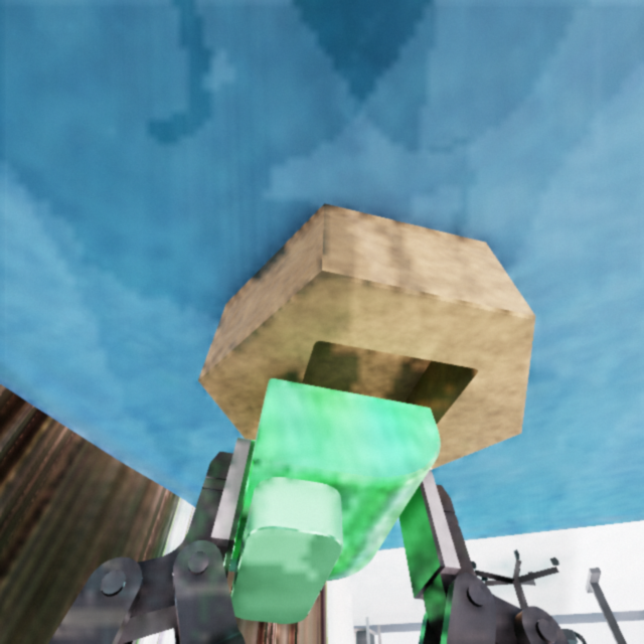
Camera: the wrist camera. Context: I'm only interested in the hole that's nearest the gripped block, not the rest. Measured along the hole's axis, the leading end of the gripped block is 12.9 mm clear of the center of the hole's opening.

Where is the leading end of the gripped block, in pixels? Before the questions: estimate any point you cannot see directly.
(330, 450)
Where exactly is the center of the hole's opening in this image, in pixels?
(370, 409)
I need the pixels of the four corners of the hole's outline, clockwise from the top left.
(315, 338), (480, 369), (408, 459), (283, 441)
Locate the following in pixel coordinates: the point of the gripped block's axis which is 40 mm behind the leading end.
(331, 554)
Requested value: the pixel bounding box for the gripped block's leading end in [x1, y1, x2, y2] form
[245, 374, 432, 507]
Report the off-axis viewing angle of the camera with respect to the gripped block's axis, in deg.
51.4 deg
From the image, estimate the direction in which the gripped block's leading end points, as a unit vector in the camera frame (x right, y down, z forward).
[0.01, -0.52, 0.85]
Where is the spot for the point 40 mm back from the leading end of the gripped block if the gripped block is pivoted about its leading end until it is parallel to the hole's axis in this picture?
(329, 563)
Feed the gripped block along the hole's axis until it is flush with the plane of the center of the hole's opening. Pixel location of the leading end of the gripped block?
(330, 423)
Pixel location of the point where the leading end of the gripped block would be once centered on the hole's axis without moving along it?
(373, 437)
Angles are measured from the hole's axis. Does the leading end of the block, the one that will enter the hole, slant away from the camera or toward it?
away
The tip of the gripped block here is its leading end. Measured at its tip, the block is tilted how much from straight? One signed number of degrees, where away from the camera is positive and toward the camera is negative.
+9.3°
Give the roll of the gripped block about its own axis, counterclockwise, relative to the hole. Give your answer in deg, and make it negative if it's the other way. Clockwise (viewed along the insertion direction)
-0.4
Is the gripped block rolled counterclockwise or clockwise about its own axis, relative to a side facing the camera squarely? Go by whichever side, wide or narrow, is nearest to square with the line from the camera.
Clockwise
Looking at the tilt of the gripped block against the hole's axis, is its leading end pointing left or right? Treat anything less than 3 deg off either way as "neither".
neither
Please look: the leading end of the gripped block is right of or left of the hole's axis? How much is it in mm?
Left, 17.5 mm
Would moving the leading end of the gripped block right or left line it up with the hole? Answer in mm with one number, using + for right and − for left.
17.5
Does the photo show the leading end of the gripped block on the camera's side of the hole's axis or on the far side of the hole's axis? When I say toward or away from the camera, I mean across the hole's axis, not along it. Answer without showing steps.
Far side
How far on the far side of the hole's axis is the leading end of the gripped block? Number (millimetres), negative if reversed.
8.9
